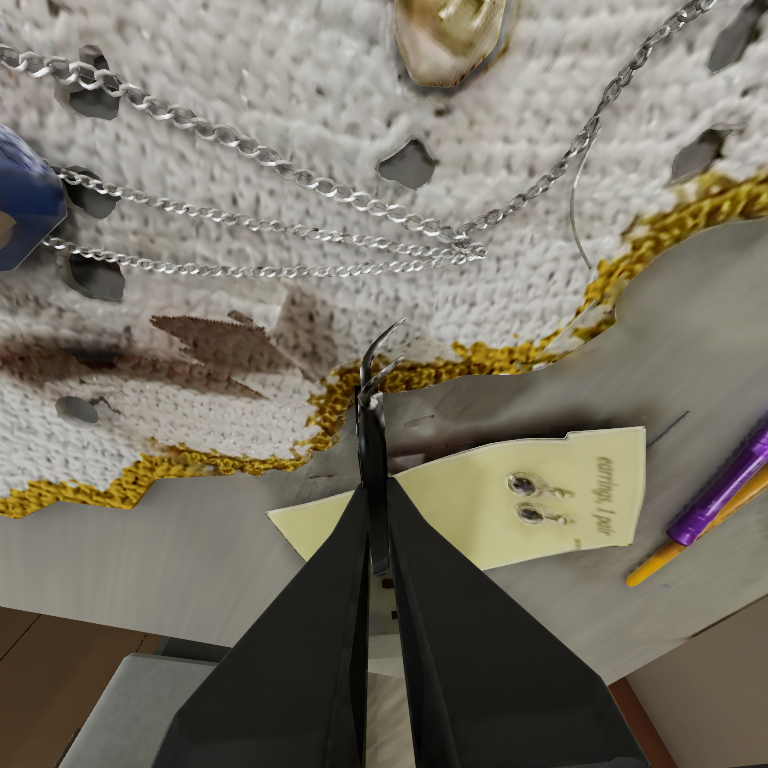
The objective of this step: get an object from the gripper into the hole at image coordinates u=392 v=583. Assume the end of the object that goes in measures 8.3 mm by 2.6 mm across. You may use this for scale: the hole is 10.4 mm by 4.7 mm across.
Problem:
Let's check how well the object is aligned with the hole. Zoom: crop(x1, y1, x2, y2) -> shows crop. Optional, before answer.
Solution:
crop(330, 500, 430, 600)
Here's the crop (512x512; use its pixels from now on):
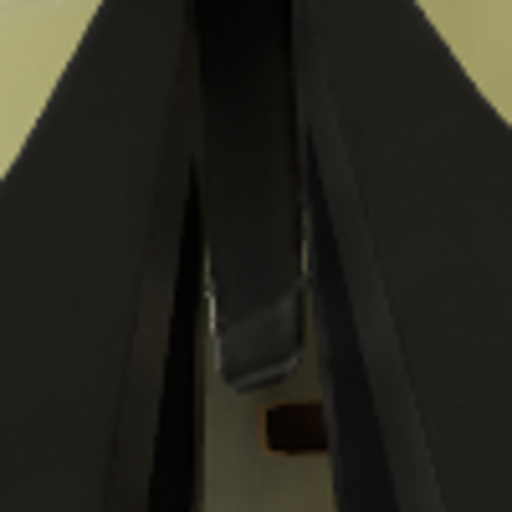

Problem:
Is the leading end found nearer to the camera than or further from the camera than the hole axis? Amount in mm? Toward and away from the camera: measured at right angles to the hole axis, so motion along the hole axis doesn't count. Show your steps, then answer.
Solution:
Leading end at (261, 377), hole at (319, 426)
Gap along the axis ≈ 10.5 mm
Pushed straight in, it lands at (257, 442)
Its miss has a component of 23.3 px nearer to the camera
Scale that way ≈ 10.87 px/mm
Offset = 23.3 / 10.87 = 2.1 mm
Answer: Nearer, 2.1 mm

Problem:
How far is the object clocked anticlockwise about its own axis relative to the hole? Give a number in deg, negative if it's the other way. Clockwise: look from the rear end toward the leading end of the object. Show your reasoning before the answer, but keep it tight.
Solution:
Across its leading end, its midline runs from (226, 387) to (296, 366)
Matched to the hole, that would run from (226, 380) to (297, 373)
So it's rolled about 10° anticlockwise
Answer: 10

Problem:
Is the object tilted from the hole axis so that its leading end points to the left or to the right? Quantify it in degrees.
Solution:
Right, 3°

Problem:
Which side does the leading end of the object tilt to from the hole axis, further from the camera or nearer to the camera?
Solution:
Further

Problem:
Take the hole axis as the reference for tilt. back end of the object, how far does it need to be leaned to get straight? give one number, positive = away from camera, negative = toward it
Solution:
+7°

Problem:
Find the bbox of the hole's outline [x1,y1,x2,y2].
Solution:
[265, 400, 373, 453]

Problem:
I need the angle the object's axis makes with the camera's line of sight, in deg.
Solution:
23°

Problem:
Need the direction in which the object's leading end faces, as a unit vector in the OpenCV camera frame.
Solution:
[0.02, 0.83, 0.55]

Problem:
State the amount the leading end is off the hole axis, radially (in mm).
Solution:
6.2 mm
